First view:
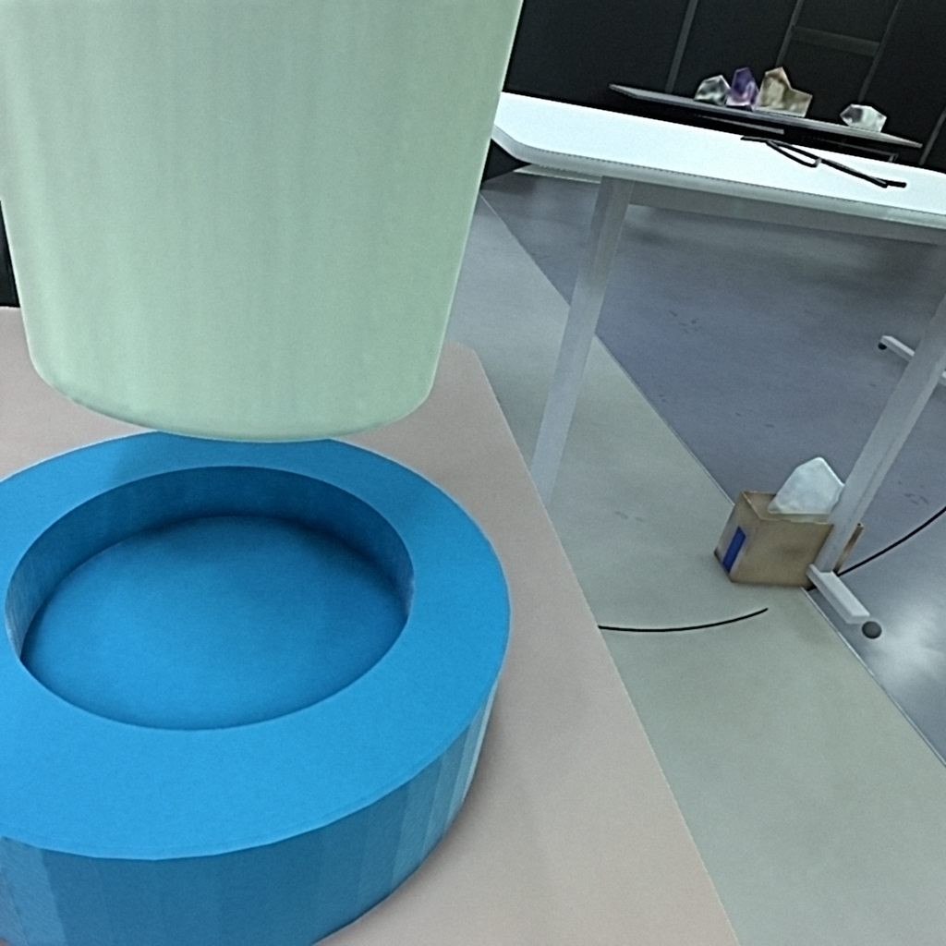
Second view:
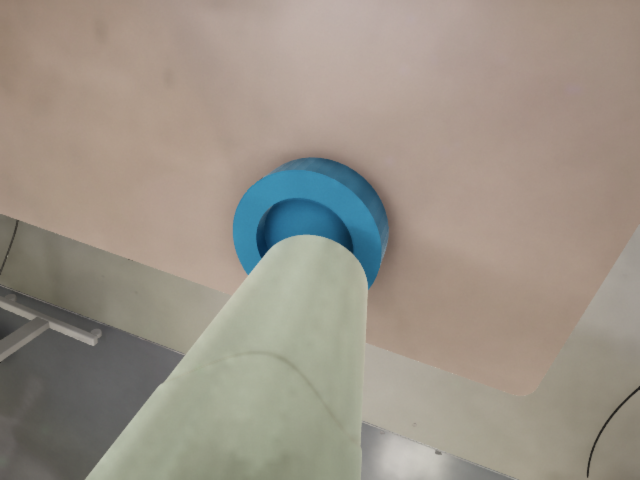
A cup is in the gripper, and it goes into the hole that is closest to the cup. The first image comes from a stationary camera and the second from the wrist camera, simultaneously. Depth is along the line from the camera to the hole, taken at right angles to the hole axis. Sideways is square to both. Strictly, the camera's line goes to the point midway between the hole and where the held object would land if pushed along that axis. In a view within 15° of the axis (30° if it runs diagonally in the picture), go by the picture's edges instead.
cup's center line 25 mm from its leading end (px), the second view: (303, 306)
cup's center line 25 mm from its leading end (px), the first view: (252, 222)
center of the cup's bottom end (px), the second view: (312, 282)
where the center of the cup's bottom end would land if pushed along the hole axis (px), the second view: (327, 258)
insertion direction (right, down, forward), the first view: [-0.16, 0.83, 0.54]
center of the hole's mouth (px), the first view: (226, 570)
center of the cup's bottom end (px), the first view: (248, 366)
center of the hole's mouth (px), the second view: (303, 246)
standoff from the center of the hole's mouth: 0.0327 m
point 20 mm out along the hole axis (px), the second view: (293, 259)
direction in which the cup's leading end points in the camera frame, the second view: [0.19, -0.46, 0.87]
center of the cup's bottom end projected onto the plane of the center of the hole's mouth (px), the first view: (248, 512)
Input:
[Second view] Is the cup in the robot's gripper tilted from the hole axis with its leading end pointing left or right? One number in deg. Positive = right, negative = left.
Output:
-6
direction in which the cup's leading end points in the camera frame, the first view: [-0.17, 0.88, 0.44]
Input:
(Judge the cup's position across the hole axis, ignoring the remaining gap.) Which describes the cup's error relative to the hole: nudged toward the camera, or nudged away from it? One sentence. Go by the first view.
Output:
It's nudged away from the camera.
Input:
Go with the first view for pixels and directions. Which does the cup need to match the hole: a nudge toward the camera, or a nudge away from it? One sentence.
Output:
It needs a nudge toward the camera.
